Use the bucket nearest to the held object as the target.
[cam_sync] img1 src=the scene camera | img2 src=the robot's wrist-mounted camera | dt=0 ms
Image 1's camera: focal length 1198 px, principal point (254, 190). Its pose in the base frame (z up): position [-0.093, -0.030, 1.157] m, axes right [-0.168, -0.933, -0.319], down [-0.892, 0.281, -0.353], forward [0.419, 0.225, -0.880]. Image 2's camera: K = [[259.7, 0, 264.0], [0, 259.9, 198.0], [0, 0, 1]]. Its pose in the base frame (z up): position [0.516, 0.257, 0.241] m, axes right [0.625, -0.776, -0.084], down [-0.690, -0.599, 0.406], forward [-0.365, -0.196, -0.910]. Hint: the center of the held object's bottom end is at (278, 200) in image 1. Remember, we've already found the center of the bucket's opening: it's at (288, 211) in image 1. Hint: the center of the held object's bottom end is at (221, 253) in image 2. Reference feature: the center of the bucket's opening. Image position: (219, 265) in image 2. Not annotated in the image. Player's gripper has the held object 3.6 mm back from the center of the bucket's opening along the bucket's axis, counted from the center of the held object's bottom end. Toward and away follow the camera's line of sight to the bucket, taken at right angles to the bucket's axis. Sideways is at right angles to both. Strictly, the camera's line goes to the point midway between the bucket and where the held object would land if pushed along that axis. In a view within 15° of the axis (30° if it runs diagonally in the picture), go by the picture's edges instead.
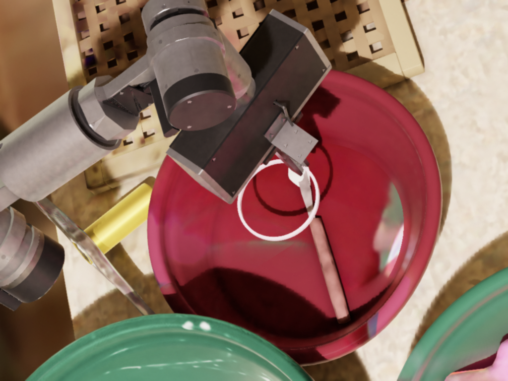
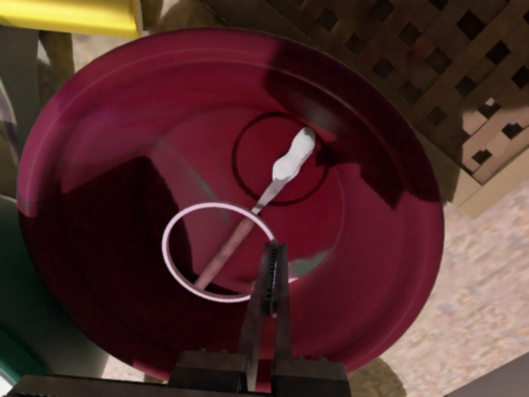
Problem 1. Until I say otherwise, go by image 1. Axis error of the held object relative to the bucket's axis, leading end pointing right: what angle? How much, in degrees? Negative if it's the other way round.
0.9

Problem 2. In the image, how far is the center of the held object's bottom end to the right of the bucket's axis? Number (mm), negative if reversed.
-8.7

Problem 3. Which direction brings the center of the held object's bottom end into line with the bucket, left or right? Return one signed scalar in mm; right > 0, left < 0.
8.7

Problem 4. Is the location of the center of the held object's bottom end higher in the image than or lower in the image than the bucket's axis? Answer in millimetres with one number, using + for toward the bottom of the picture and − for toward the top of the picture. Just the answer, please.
-11.6
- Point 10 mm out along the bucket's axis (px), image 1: (285, 207)
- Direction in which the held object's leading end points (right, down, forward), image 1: [0.33, 0.34, 0.88]
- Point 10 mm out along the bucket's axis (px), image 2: (216, 274)
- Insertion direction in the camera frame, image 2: [0.08, -0.41, 0.91]
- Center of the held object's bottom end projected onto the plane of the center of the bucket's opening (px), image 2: (222, 250)
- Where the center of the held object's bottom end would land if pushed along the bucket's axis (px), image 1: (279, 201)

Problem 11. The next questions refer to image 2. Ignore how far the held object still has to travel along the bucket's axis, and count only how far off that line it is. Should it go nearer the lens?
No

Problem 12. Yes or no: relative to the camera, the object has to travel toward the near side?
No
